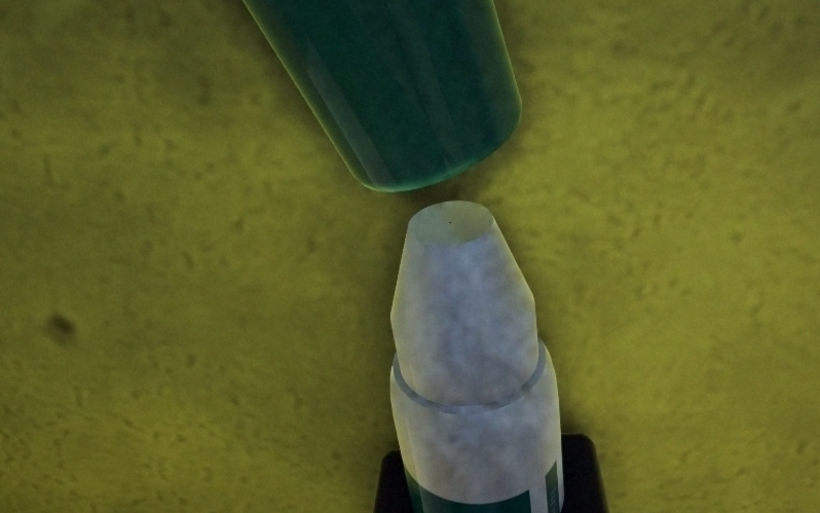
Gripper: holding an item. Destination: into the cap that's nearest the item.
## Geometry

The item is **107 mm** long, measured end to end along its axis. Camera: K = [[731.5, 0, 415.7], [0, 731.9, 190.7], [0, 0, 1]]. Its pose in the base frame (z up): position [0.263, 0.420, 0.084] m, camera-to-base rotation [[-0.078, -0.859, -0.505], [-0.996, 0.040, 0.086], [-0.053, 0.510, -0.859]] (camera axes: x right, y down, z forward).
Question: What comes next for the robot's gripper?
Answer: Tilt the item's tail end 14.7° right, pivoting on its leading end. Shift the item 2.1 mm right. Then push it straight in.
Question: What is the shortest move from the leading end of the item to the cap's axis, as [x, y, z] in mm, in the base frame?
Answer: [0.6, -1.9, -0.6]
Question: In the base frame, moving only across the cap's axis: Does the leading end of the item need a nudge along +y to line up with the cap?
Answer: No
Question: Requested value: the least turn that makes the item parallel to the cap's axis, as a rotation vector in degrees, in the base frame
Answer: [0, -2, 15]
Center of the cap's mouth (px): (437, 139)
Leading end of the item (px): (450, 222)
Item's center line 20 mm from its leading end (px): (472, 382)
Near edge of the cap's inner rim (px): (454, 173)
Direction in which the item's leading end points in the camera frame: [-0.14, -0.87, -0.48]
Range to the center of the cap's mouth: 6.5 cm
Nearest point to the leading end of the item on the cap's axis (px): (469, 212)
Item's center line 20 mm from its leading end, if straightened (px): (519, 370)
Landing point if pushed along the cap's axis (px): (416, 149)
